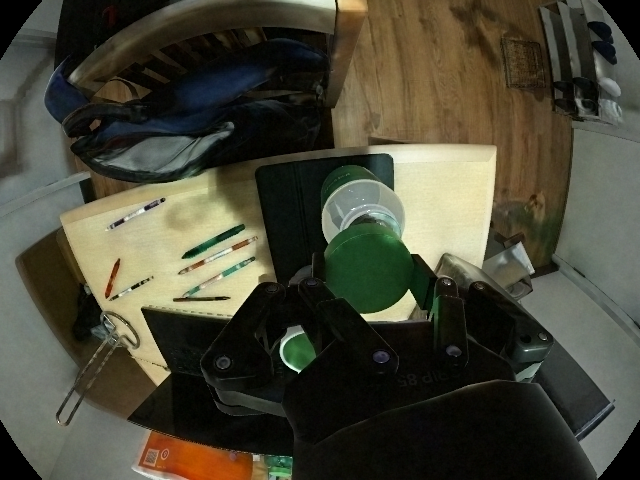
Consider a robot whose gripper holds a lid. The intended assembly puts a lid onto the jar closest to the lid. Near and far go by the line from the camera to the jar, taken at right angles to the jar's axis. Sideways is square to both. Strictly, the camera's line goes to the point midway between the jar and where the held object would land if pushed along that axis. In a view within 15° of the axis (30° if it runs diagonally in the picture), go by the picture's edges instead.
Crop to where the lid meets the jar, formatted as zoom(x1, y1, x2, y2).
zoom(280, 180, 430, 330)
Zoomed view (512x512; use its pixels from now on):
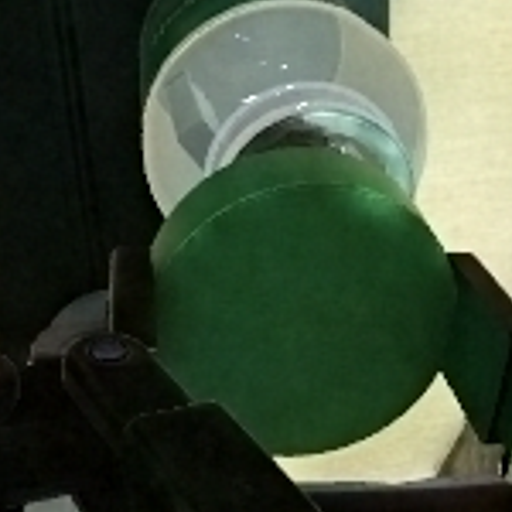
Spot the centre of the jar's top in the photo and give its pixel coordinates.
[318, 207]
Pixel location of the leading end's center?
[292, 288]
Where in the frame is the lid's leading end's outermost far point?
[337, 398]
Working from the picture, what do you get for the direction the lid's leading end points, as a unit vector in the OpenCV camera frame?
[0.01, -0.37, 0.93]
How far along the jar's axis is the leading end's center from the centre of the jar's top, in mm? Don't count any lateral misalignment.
32.8 mm
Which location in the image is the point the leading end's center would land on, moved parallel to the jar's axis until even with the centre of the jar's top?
[268, 217]
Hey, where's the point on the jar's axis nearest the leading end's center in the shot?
[350, 276]
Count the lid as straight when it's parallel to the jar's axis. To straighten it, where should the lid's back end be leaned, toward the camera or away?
It should be leaned away from the camera.
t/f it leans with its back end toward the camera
true
